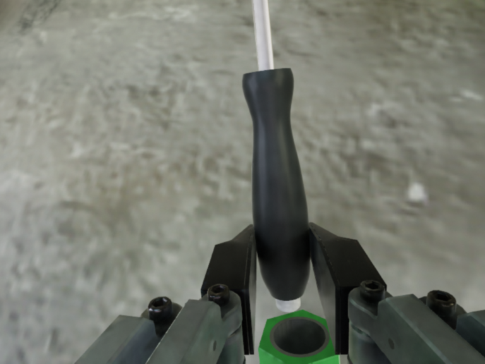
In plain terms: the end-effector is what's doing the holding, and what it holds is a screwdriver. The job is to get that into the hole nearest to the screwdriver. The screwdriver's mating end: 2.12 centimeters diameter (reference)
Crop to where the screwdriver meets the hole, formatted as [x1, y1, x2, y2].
[150, 74, 440, 364]
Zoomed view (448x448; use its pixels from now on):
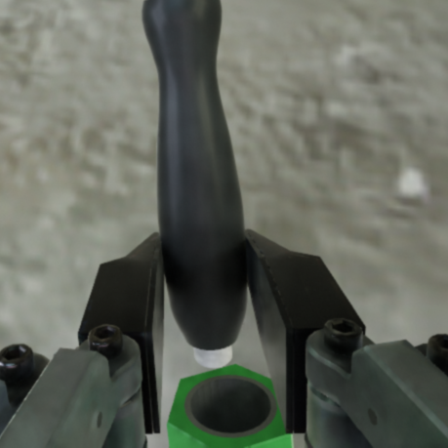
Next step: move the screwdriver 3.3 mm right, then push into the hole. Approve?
No. Swing the screwdriver's tail end 2.9° to the far side, pivoting on its leading end. Then make that move, and slide it straight in.
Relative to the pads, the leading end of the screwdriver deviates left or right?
right
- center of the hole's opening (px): (229, 403)
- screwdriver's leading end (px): (213, 357)
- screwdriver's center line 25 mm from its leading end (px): (205, 276)
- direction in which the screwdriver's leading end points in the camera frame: [0.12, 0.96, 0.26]
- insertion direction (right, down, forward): [0.12, 0.97, 0.21]
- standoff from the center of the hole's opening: 14.7 mm
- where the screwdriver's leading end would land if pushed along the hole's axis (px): (217, 403)
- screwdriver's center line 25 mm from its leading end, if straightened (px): (205, 273)
